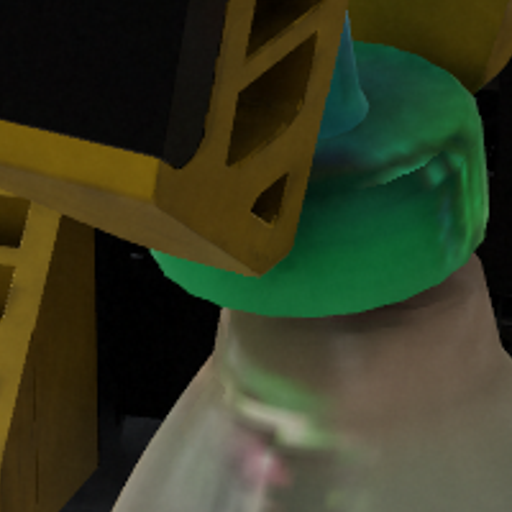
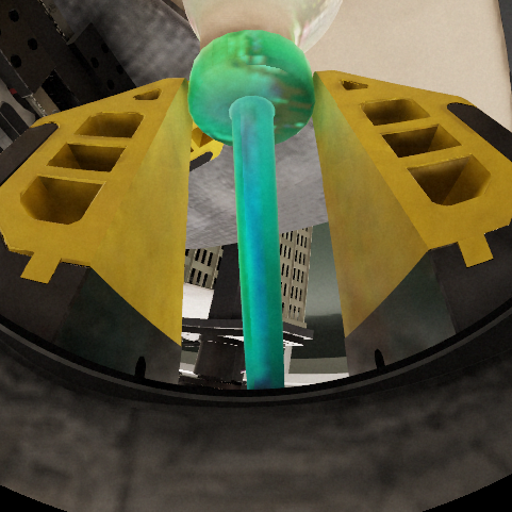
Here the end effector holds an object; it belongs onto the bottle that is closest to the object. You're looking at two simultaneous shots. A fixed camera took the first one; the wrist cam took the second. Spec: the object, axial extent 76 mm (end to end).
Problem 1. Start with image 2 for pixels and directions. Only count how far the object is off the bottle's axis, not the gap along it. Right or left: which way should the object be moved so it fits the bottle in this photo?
left
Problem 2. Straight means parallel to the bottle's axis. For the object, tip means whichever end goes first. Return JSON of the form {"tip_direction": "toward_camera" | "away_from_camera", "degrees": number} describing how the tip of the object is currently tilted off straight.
{"tip_direction": "away_from_camera", "degrees": 6}
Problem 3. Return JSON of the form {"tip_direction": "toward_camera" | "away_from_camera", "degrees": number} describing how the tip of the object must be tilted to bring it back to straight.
{"tip_direction": "toward_camera", "degrees": 6}
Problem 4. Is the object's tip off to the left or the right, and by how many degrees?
The left, 8°
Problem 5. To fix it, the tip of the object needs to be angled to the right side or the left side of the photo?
It needs to be angled to the right side.
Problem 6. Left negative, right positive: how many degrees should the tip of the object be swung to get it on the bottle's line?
8°
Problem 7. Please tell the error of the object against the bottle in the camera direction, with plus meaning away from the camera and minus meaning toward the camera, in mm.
+1.3 mm
